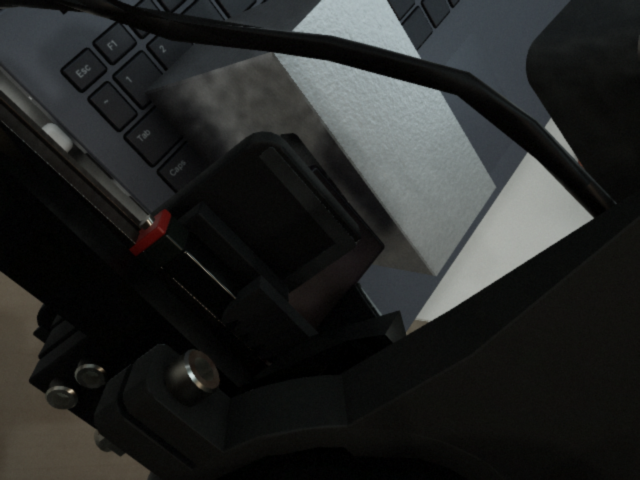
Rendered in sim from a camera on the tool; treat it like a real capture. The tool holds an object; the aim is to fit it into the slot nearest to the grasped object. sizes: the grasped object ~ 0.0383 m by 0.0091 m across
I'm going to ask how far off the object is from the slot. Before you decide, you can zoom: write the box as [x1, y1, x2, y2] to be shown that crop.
[250, 100, 460, 310]
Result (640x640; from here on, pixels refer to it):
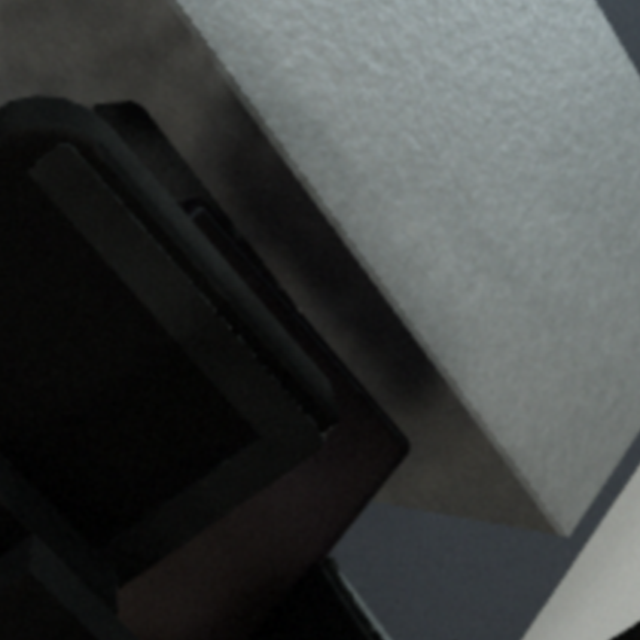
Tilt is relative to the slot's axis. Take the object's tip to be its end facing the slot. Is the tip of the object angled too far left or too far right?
Too far right
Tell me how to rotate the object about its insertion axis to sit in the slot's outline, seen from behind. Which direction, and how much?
Clockwise, 6 degrees
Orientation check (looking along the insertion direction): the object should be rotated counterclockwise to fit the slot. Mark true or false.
False
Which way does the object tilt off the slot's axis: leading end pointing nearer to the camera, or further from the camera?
Nearer
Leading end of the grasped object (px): (294, 323)
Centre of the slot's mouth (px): (218, 239)
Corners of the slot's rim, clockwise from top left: (86, 105), (138, 99), (342, 365), (287, 360)
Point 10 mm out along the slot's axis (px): (163, 305)
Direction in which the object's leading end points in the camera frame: [0.62, -0.73, 0.29]
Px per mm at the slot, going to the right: 9.3
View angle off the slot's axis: 65°
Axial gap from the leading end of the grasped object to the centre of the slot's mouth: 3.1 mm
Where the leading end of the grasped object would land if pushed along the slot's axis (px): (310, 302)
